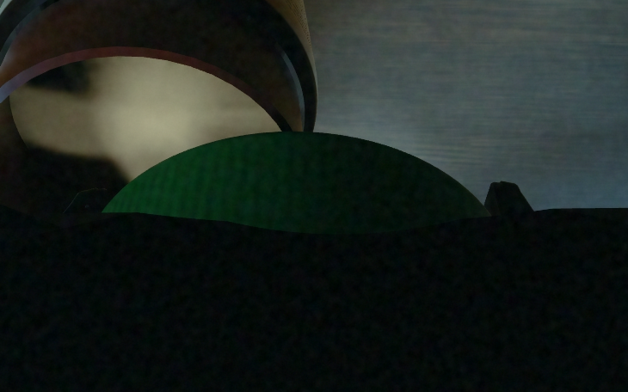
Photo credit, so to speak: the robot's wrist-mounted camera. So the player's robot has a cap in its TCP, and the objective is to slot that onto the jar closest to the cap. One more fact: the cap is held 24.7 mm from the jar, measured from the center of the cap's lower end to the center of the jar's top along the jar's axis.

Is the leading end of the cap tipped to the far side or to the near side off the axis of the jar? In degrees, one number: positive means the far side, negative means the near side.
0.6

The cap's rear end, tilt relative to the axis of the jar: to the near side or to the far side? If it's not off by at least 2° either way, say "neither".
neither

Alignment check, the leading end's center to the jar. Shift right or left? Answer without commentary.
left

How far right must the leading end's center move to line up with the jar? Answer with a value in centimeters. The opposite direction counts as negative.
-2.6

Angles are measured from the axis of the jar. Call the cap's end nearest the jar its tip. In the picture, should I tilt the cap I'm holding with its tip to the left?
Yes

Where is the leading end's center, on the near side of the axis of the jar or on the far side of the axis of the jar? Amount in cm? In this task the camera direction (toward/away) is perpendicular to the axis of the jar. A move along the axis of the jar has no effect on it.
far side, 0.1 cm

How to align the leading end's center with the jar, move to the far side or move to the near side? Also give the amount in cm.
near side, 0.1 cm

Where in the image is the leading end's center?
[298, 302]

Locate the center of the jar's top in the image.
[144, 191]

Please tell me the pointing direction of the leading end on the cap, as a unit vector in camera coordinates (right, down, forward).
[-0.01, -0.65, 0.76]

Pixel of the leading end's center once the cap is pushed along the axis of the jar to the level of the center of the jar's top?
[290, 198]
